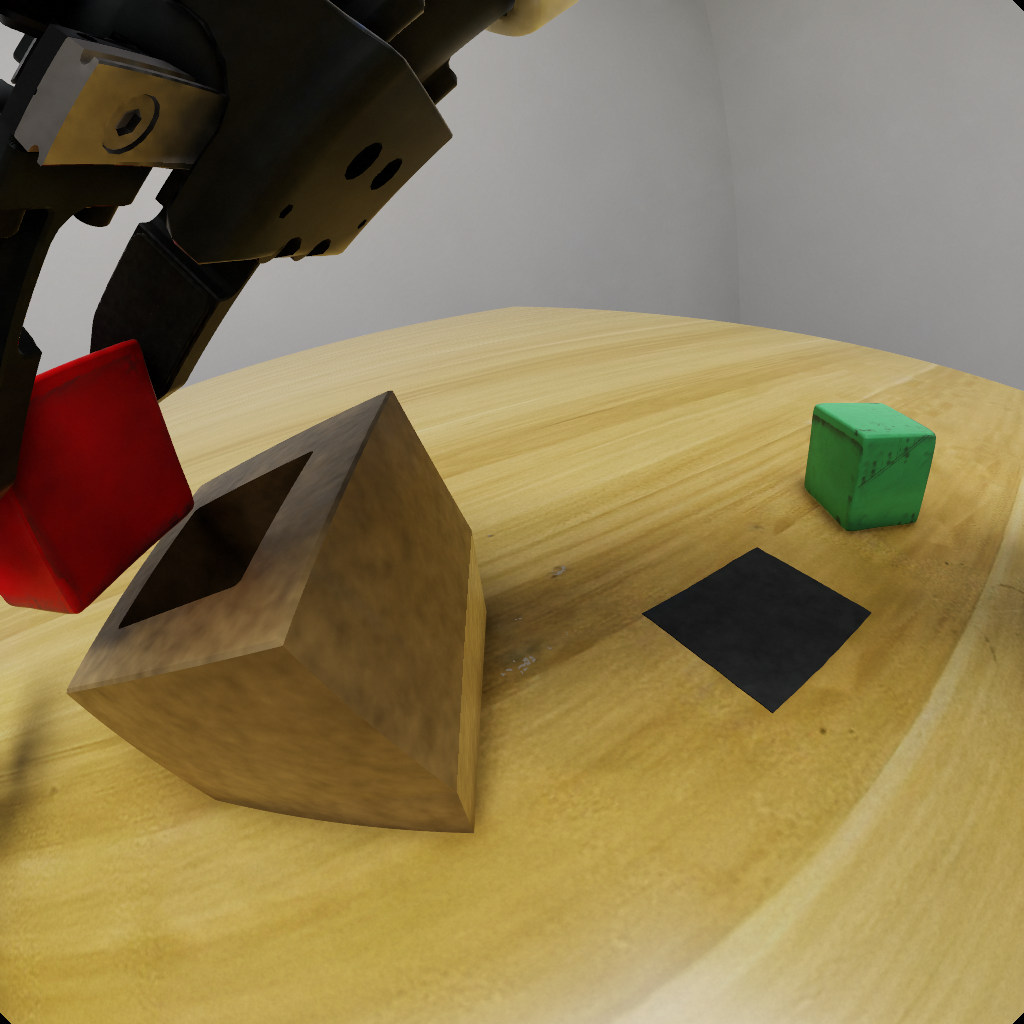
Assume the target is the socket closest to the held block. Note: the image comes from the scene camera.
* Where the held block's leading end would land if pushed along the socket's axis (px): (127, 593)
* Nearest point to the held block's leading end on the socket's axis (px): (178, 496)
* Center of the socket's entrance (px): (211, 537)
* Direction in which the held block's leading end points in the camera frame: [0.16, 0.87, 0.47]
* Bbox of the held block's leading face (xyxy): [6, 506, 200, 619]
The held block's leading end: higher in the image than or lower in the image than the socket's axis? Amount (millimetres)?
22.6 mm lower
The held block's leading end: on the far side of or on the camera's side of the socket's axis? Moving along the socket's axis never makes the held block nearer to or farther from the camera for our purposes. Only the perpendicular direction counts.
Far side
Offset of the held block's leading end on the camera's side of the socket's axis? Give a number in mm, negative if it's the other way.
-18.4
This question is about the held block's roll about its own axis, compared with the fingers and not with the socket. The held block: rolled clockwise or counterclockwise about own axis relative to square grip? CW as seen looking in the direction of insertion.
Clockwise
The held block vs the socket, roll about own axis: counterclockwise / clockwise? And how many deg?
5.6° clockwise
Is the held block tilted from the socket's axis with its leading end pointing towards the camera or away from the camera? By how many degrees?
5.5° away
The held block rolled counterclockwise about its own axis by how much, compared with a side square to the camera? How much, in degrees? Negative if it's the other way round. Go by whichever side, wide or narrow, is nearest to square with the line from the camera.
27.6
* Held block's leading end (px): (96, 558)
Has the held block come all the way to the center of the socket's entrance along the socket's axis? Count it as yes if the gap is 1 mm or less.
No
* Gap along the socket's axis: 11.1 mm
